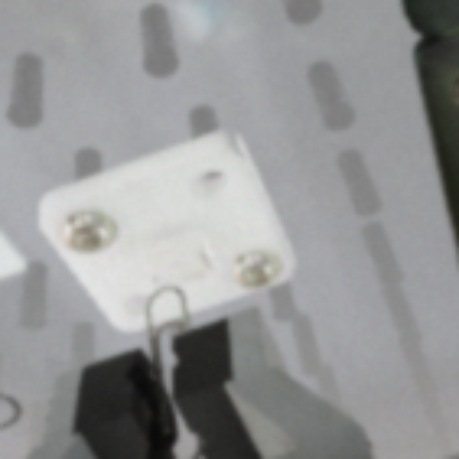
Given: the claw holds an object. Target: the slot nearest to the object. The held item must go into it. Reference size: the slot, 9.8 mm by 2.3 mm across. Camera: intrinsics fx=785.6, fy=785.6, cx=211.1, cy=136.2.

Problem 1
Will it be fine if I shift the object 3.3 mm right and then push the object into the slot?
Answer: Yes. It's already straight, so go ahead.

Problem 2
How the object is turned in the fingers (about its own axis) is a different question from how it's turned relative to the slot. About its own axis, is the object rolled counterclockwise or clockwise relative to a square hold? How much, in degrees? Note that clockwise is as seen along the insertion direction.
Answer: Can't tell exactly from this view: probably between 21 deg clockwise and 8 deg counterclockwise. A closer look or another angle would help.
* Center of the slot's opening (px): [179, 273]
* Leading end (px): [163, 287]
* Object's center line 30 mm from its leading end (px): [184, 439]
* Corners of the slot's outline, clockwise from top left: [153, 278], [201, 261], [205, 268], [157, 285]
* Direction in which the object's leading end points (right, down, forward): [-0.16, -0.65, 0.75]
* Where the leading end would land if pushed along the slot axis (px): [162, 277]
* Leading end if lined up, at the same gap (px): [181, 284]
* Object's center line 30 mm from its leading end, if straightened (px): [179, 438]
